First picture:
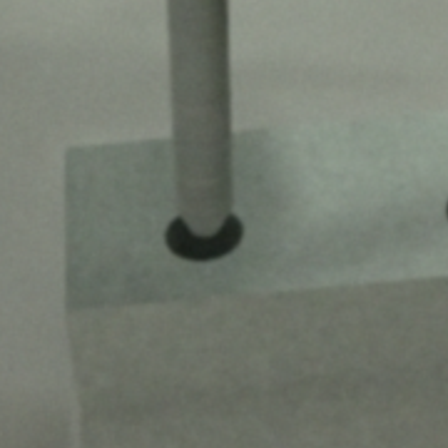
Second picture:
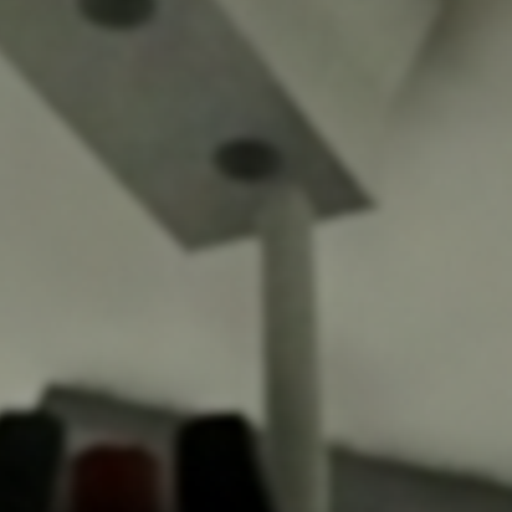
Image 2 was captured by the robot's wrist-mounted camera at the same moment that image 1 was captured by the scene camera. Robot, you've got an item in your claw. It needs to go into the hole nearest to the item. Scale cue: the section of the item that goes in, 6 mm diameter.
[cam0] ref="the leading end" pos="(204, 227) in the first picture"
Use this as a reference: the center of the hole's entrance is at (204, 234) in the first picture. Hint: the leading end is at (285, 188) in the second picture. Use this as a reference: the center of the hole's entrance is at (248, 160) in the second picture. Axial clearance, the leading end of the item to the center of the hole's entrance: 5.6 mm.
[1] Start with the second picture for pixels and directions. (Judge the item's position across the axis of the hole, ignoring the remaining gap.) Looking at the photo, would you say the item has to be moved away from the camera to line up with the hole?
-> Yes

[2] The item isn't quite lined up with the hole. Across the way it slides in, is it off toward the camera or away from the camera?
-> toward

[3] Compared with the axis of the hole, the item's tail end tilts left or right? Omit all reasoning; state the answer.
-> right

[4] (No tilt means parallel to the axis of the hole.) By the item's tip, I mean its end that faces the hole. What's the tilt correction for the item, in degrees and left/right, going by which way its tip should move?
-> 4° right

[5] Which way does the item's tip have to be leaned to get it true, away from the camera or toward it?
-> Toward

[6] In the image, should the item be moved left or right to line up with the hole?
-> Left

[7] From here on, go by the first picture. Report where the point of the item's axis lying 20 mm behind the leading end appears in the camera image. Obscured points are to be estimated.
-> (200, 96)

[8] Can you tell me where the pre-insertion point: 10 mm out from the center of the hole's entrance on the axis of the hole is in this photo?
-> (193, 163)

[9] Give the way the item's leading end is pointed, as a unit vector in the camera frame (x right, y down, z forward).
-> [0.02, 0.67, 0.74]

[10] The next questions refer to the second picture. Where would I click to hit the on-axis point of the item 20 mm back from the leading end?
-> (290, 333)

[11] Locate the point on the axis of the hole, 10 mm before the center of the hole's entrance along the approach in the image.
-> (243, 234)

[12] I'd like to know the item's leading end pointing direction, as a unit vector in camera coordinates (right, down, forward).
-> [0.00, -0.70, 0.72]

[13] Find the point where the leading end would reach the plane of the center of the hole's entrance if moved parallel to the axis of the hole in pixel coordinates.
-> (287, 147)

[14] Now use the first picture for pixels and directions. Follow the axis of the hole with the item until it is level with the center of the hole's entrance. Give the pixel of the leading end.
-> (210, 267)

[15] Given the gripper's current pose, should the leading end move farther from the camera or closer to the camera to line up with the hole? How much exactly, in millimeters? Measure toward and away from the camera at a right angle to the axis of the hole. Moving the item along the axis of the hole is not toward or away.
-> 5 mm farther

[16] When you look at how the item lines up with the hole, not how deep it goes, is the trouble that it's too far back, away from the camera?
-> No

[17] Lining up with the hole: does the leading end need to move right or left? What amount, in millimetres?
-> 0 mm
